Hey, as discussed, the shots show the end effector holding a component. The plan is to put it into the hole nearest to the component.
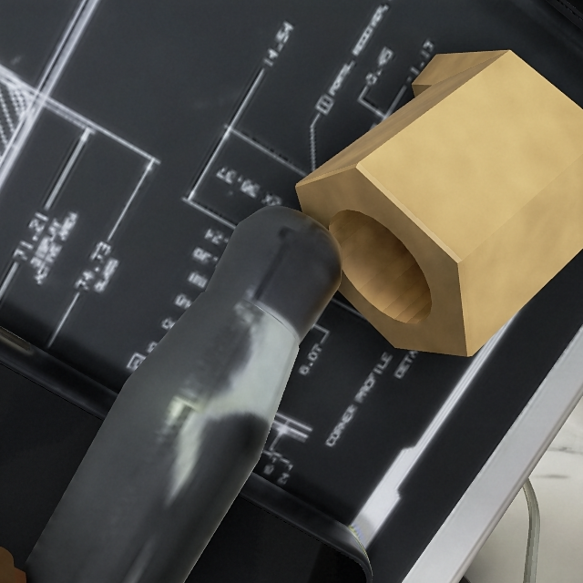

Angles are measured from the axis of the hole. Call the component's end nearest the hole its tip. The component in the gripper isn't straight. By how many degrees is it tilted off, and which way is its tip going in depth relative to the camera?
4°, tip away from the camera
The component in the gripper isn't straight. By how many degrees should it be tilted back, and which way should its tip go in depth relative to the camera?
4°, tip toward the camera
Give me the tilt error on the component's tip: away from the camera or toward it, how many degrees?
Away from the camera, 4°
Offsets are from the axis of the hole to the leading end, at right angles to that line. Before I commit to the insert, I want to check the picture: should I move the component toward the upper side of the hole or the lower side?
Move it toward the lower side in the picture.
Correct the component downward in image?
Yes
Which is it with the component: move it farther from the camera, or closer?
Move it closer to the camera, 9 mm.
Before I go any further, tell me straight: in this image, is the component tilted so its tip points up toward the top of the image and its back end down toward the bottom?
Yes
